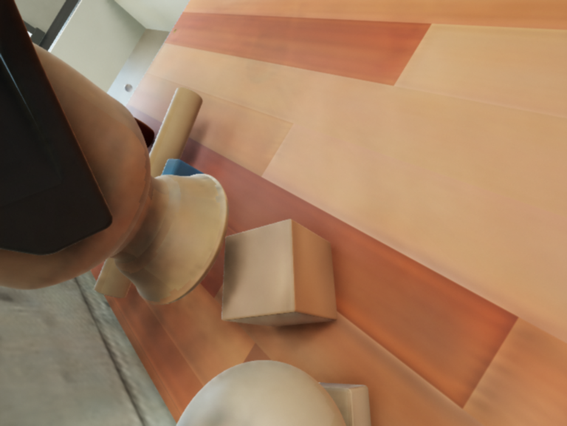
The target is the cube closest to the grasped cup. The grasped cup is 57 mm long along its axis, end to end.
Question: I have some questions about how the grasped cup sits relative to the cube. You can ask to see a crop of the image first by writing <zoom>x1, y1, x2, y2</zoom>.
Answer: <zoom>30, 140, 310, 420</zoom>
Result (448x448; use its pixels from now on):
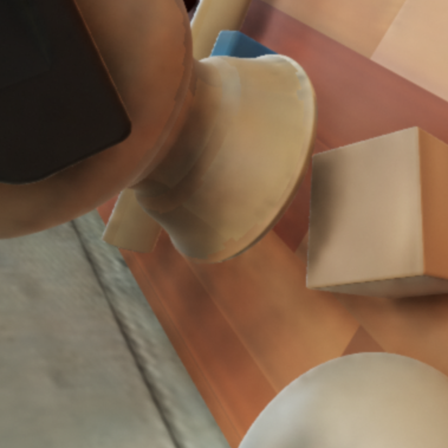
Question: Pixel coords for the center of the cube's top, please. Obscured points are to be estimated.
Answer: (361,207)
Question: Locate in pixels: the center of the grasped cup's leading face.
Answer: (243,155)
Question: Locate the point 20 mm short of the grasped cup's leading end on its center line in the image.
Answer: (146,114)
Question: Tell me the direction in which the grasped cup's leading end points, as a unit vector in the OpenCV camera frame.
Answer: [0.58, 0.39, 0.71]
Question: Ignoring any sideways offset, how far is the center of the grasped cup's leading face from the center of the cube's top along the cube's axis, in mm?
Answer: 19.9 mm
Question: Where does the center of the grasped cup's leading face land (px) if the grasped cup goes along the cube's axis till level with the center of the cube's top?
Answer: (313,180)
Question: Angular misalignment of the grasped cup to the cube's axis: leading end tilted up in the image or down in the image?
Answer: Down
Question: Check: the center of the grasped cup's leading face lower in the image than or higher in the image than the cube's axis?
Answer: Higher
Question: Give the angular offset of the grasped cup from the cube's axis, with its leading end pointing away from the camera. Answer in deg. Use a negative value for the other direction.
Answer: -4
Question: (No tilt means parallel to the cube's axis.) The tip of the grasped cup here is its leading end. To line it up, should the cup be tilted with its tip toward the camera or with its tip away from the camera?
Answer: Tilt it 4° with its tip away from the camera.
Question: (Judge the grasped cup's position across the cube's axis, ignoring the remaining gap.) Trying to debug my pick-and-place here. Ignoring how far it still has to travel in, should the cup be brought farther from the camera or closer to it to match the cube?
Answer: Closer
